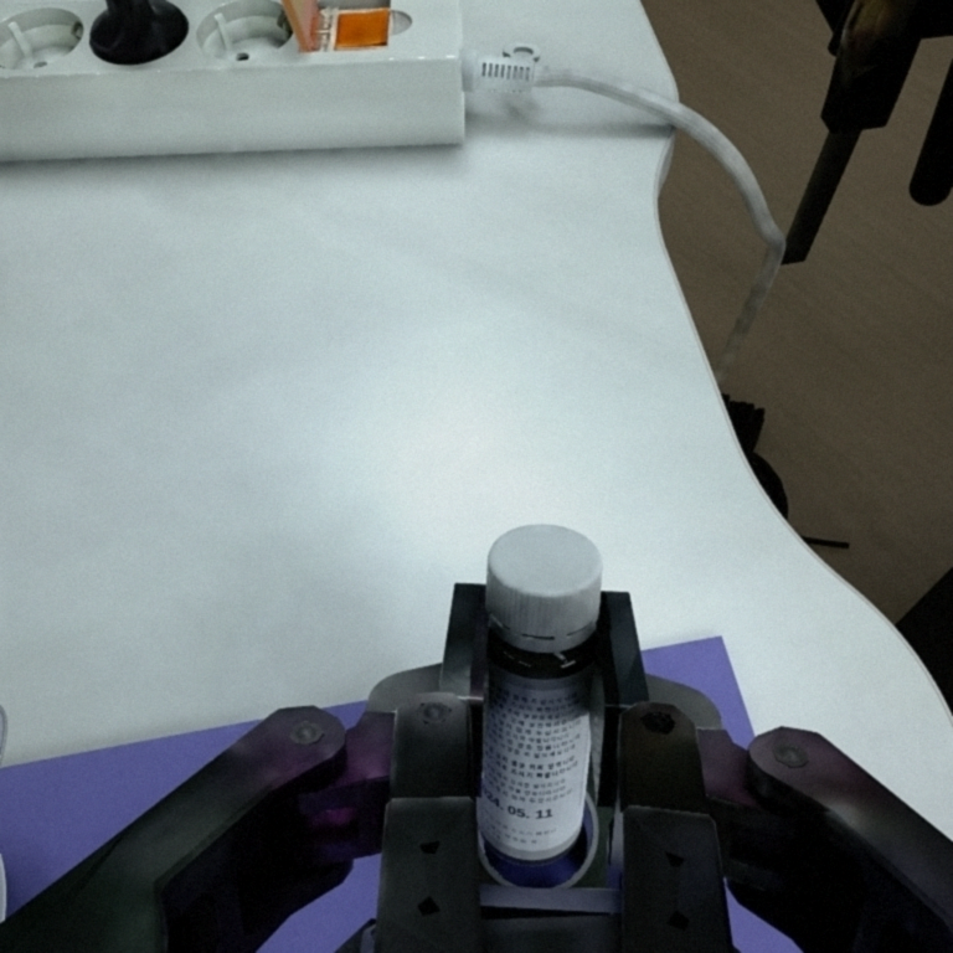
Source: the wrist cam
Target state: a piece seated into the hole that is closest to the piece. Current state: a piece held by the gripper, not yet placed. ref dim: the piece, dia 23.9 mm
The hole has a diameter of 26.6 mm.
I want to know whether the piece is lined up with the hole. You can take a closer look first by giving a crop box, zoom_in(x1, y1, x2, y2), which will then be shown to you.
zoom_in(280, 453, 780, 953)
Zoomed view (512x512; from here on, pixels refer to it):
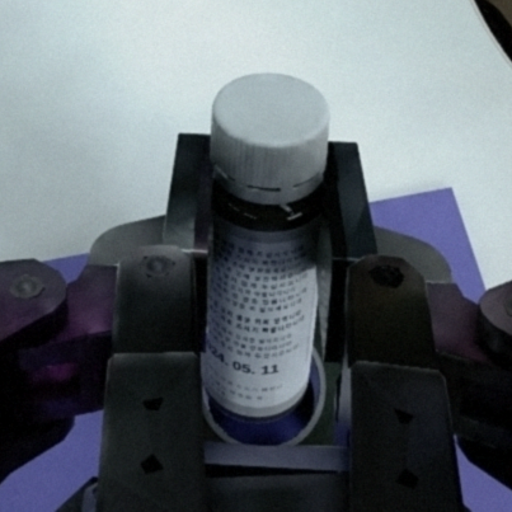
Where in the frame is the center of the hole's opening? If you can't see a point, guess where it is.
(261, 383)
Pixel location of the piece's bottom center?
(254, 378)
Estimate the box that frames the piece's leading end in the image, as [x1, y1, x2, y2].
[201, 335, 306, 426]
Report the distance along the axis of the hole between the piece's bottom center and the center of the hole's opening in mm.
Unclear from nearly end-on: probably 0 to 12 mm. A look from the side would settle it.
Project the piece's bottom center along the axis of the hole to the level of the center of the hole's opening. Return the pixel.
(254, 384)
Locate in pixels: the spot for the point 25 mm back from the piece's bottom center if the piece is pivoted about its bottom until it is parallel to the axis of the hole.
(255, 356)
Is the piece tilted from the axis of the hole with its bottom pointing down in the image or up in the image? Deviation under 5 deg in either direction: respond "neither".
Down
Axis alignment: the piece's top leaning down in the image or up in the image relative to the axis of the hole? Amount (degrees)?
26 deg up
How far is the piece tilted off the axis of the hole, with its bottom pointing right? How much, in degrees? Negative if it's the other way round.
-3
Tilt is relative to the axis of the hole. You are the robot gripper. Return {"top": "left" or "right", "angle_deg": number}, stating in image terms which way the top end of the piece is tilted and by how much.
{"top": "right", "angle_deg": 3}
